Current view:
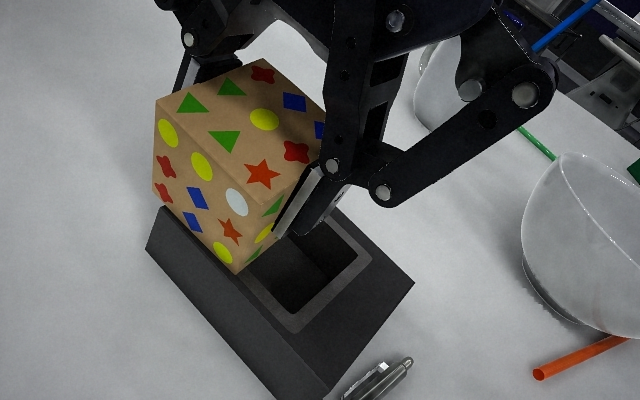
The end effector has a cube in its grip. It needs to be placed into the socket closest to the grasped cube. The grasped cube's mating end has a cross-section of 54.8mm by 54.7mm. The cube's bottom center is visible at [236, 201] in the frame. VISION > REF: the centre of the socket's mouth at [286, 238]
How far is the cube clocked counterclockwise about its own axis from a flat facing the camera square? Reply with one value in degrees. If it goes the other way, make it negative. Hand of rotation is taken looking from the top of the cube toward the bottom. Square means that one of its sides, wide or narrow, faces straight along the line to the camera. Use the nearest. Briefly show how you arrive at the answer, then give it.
Across its bottom, its midline runs from [197, 164] to [277, 241]
Square to the camera, that would run from [179, 183] to [291, 219]
So it's rolled about 32° clockwise
So: -32

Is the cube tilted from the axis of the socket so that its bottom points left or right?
Right

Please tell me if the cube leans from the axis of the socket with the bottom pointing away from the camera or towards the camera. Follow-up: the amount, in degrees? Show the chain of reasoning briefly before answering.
Bottom at [236, 201]
50 mm back along its center line: [260, 129]
If it were straight, that would be at [279, 120]
The difference has a component of 14.6 px towards the camera
At about 1.41 px/mm, that's 14.6 / 1.41 = 10.4 mm
Its top leans asin(10.4 / 50) = 12° that way, so its bottom points away from the camera
So: 12° away
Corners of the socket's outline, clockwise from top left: [200, 219], [282, 179], [359, 255], [292, 316]
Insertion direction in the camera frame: [-0.45, 0.65, 0.61]
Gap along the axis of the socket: 5.4 mm
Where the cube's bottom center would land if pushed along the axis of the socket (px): [232, 209]
